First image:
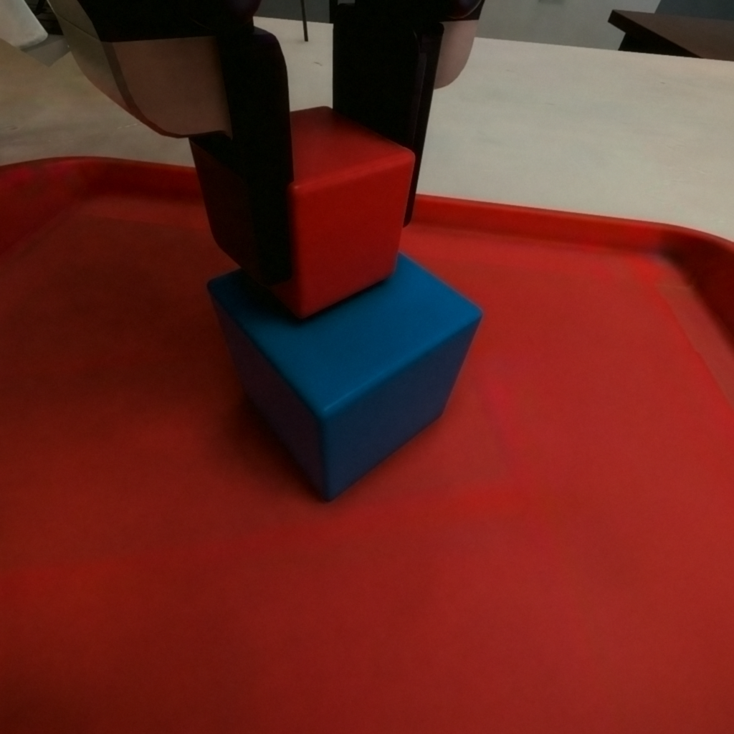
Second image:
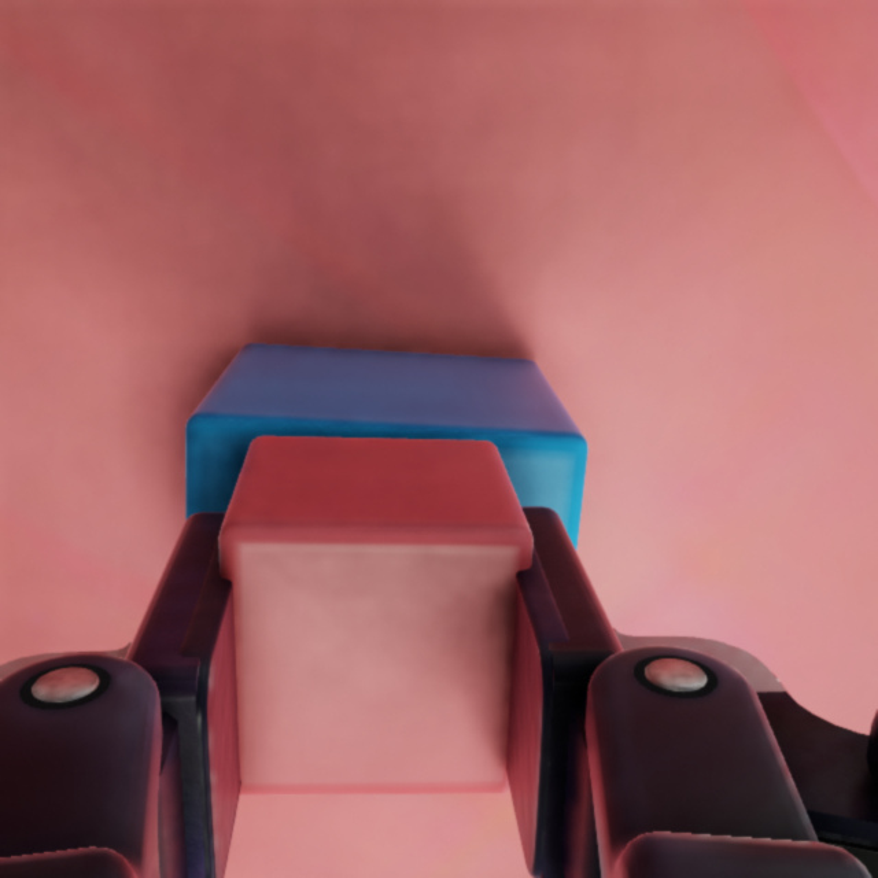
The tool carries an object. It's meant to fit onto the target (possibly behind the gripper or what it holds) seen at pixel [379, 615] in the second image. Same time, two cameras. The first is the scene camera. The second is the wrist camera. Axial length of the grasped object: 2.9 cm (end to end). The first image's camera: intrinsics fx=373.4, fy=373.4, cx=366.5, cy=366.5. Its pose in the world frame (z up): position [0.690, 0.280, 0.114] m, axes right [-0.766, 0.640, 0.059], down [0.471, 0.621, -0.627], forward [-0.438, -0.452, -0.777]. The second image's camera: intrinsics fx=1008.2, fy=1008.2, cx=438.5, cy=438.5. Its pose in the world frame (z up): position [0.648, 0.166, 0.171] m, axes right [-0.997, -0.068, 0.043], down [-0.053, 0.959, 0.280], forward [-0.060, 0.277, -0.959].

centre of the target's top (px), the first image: (344, 294)
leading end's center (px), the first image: (314, 266)
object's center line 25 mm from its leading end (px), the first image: (313, 160)
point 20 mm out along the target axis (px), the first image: (345, 217)
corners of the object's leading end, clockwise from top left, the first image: (231, 256), (325, 222), (396, 275), (300, 323)
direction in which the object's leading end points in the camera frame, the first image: [-0.09, 0.63, 0.77]
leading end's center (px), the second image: (372, 548)
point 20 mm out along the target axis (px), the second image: (376, 697)
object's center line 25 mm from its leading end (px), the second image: (374, 649)
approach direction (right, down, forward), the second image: [-0.04, -0.28, 0.96]
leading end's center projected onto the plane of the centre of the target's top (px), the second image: (372, 540)
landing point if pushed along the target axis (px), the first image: (315, 274)
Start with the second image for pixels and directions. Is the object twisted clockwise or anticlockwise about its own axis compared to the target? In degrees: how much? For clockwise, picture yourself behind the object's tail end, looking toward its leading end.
anticlockwise, 1°
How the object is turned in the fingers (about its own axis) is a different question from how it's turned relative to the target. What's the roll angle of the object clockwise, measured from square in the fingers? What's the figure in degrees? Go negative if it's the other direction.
1
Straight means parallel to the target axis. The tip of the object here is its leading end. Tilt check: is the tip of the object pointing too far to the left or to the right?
left
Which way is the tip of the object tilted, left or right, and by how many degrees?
Left, 2 degrees
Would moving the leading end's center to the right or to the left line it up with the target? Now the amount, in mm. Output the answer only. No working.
right, 1.3 mm
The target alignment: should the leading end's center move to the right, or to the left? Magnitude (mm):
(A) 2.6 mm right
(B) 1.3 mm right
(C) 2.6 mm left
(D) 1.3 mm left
B
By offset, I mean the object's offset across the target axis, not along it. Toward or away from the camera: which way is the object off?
Toward the camera
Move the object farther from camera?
Yes
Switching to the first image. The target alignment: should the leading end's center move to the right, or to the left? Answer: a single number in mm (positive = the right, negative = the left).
7.1
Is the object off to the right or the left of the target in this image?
The left
